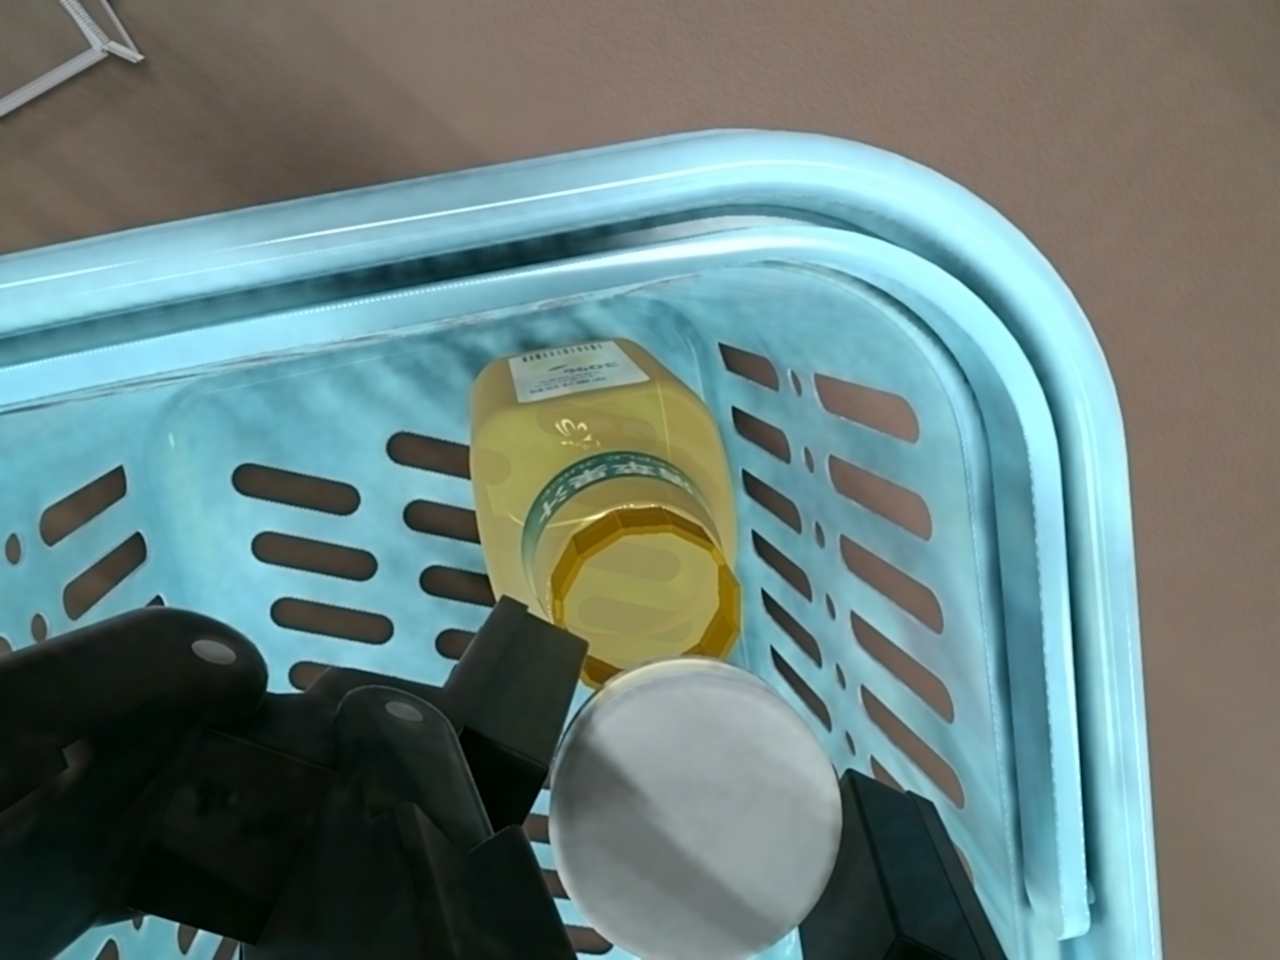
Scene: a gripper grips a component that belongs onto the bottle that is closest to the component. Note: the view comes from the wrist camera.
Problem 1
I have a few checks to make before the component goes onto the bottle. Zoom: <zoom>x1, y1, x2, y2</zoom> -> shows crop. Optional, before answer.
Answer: <zoom>390, 410, 940, 960</zoom>
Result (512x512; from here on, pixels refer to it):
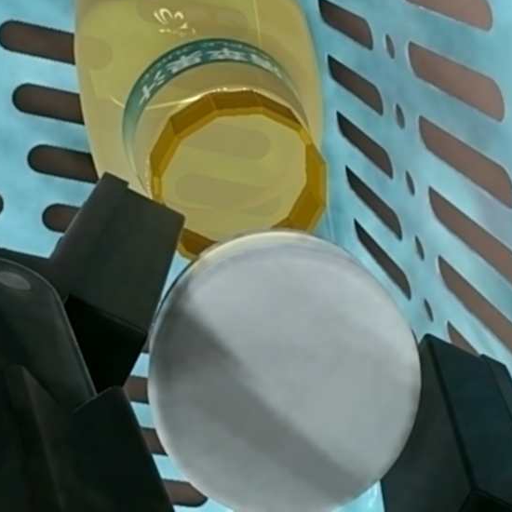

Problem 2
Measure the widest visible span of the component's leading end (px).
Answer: 255 px

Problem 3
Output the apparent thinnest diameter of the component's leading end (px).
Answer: 249 px

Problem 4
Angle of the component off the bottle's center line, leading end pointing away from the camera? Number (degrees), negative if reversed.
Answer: 17

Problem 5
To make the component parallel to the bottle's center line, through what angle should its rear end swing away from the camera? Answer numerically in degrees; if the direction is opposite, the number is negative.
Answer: 17

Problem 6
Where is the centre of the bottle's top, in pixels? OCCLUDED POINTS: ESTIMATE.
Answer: (241, 191)

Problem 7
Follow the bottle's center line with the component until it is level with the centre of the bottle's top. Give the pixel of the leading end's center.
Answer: (242, 261)

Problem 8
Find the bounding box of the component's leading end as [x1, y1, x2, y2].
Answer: [149, 227, 400, 481]

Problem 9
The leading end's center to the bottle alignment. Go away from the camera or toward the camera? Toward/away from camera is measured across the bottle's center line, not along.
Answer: toward

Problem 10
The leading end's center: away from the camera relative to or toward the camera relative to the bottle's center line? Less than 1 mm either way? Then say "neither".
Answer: away

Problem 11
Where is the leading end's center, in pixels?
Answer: (275, 353)

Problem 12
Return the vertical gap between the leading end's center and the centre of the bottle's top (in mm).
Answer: 35 mm
